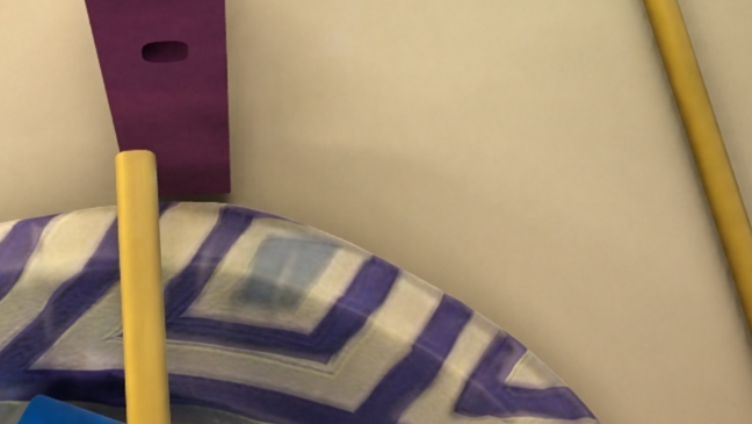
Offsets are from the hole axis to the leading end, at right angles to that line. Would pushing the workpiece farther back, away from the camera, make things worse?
No
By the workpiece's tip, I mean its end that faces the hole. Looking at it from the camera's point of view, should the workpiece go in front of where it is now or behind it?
behind
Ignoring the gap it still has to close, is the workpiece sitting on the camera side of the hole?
Yes
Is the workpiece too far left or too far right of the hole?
left
